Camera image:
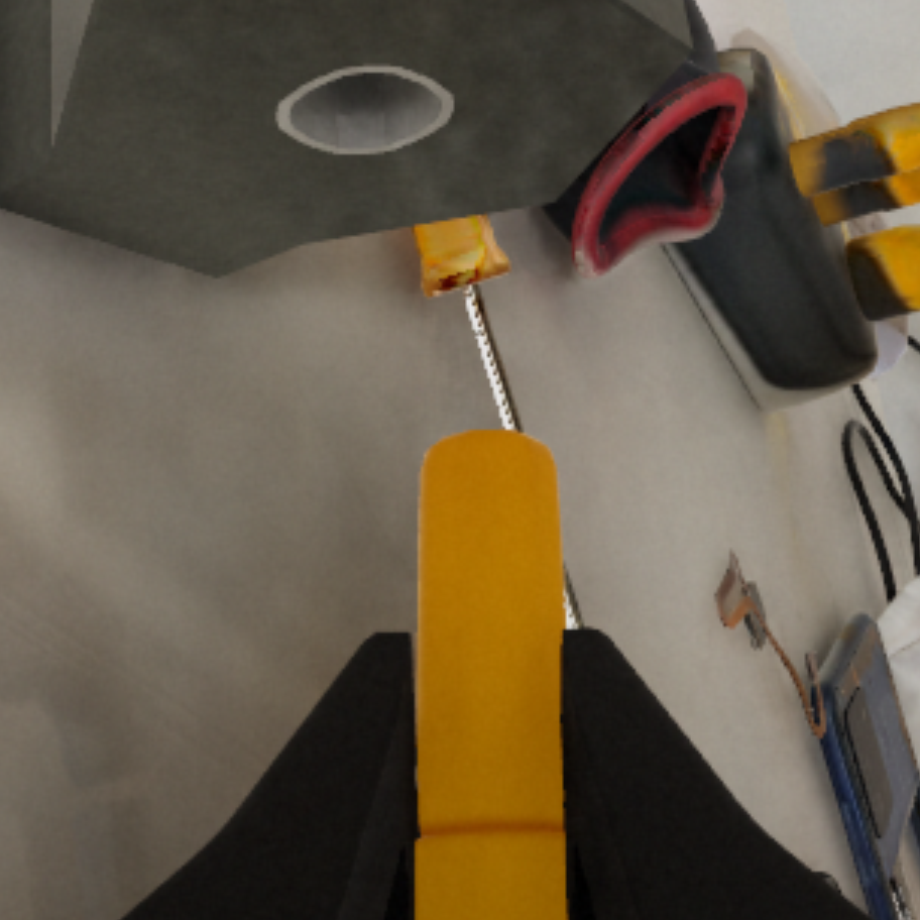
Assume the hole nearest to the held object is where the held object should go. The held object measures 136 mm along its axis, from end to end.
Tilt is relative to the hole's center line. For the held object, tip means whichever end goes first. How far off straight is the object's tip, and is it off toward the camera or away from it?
1.9°, away from the camera
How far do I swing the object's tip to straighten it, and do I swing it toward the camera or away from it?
1.9°, toward the camera
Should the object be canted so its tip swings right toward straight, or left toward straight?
Left
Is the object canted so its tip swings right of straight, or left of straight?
Right
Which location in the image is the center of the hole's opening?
(365, 112)
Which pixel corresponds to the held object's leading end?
(488, 442)
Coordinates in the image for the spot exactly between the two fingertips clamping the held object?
(487, 697)
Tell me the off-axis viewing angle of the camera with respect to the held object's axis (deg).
71.4°
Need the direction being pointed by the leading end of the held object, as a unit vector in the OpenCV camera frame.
[-0.02, -0.90, 0.44]
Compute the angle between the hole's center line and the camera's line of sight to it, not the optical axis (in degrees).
60.5°
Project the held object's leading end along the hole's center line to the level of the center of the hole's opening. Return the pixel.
(446, 100)
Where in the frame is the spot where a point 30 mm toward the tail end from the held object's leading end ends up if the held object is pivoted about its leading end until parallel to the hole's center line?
(534, 826)
